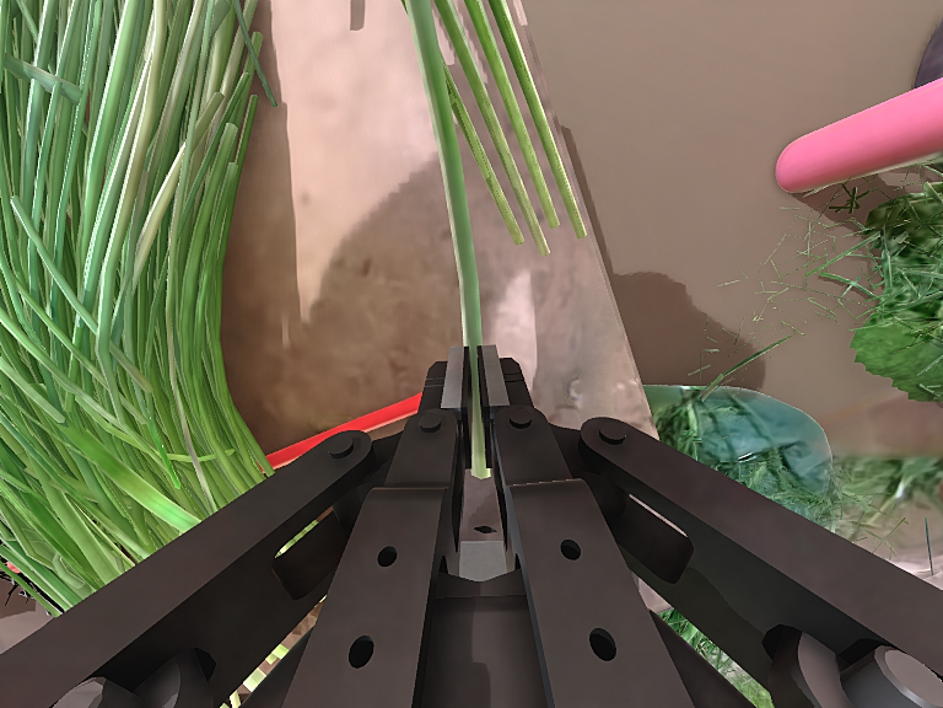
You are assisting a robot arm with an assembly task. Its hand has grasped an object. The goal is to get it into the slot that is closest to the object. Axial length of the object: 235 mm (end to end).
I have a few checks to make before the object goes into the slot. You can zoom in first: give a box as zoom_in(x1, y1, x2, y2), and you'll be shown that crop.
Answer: zoom_in(410, 400, 570, 560)
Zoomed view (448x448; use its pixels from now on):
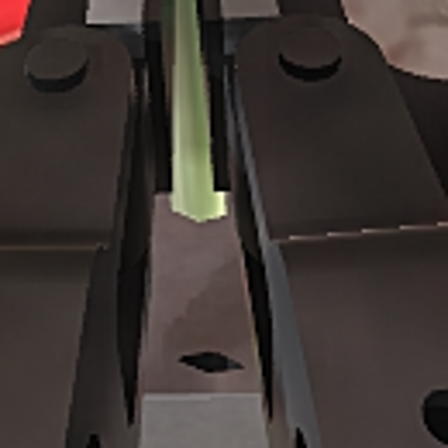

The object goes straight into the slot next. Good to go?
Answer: Not yet. Shift the object 2 mm to the left. Then guide it straight in.
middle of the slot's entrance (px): (210,361)
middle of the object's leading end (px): (203,221)
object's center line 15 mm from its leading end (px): (187,133)
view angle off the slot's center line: 46 deg
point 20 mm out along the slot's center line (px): (193,253)
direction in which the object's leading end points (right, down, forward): [0.16, 0.96, 0.23]
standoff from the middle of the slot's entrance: 25 mm
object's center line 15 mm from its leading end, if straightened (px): (189,133)
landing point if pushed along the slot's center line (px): (224,358)
